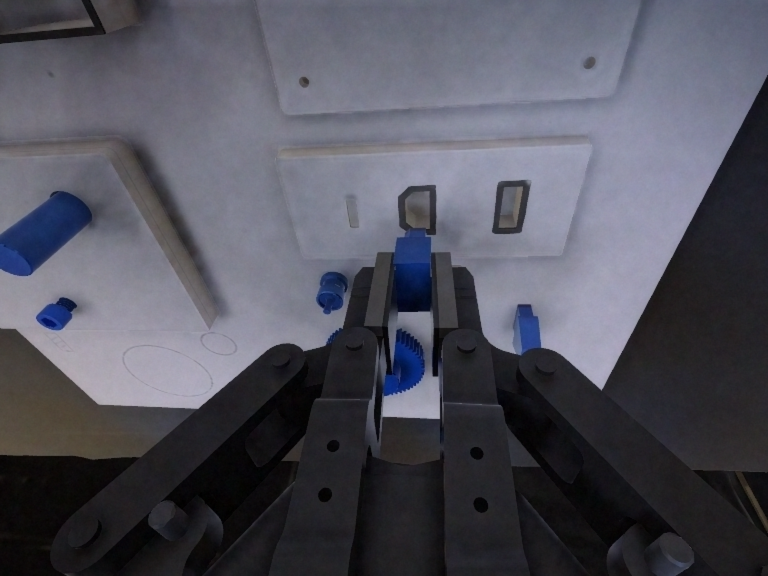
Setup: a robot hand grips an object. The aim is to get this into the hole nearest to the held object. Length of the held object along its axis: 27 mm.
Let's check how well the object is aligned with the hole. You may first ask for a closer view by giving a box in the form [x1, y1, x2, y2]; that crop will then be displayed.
[290, 170, 470, 350]
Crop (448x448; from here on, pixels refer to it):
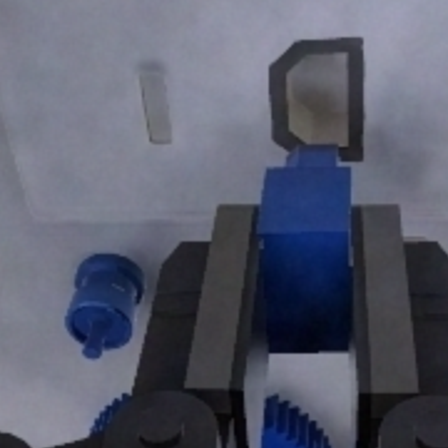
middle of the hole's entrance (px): (318, 103)
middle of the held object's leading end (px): (313, 190)
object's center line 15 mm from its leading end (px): (310, 245)
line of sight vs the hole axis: 32 degrees
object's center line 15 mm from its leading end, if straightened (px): (309, 252)
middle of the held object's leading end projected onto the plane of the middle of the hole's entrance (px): (316, 131)
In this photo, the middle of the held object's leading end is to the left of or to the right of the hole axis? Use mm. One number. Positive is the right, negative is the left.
-0.1
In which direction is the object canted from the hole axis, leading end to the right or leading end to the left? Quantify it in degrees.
0 degrees
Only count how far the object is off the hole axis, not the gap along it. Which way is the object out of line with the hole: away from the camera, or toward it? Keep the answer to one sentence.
It is out of line away from the camera.
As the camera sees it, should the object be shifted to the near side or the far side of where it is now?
the near side
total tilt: 5 degrees
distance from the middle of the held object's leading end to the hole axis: 5.6 mm
